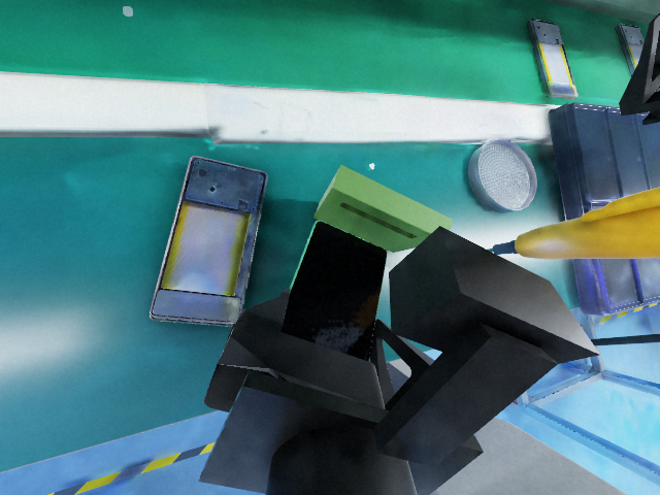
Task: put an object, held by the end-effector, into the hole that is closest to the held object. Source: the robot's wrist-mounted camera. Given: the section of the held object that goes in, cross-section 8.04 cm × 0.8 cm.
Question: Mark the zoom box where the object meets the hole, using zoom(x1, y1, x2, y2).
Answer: zoom(210, 150, 460, 400)
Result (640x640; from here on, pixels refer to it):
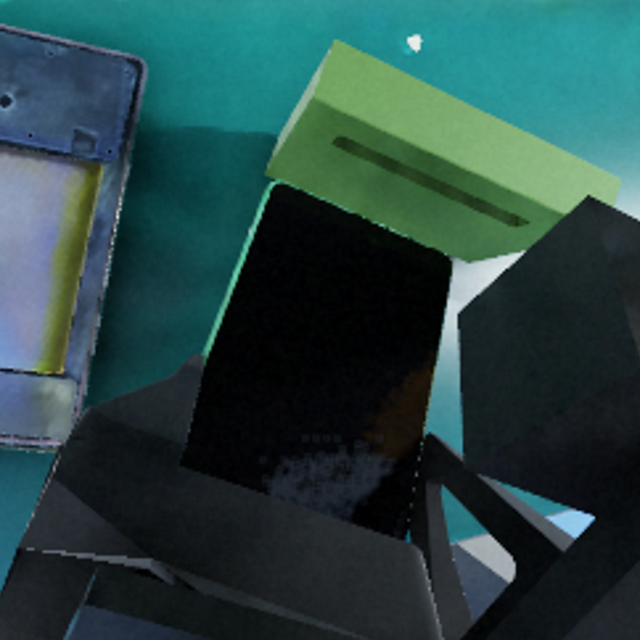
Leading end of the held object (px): (363, 220)
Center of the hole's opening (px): (432, 183)
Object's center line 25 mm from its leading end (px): (348, 275)
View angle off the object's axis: 58°
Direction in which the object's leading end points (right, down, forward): [0.27, -0.85, 0.46]
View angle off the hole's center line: 67°
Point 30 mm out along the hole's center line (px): (408, 254)
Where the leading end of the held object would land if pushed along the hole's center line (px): (380, 172)
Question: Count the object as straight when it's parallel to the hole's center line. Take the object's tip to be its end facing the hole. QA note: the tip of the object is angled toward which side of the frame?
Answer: Left
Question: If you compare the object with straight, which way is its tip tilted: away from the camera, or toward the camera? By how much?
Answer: Away from the camera, 15 degrees
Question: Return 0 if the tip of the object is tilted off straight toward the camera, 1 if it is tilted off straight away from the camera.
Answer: 1
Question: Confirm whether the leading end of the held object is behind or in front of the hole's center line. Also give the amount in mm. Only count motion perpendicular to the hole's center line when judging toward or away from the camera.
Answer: Hard to tell from this view: somewhere between 1 mm behind and 12 mm behind. I'd look again from closer, or from another side.
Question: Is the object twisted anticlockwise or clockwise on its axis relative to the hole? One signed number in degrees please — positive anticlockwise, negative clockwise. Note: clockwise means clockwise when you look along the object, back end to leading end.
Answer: -1
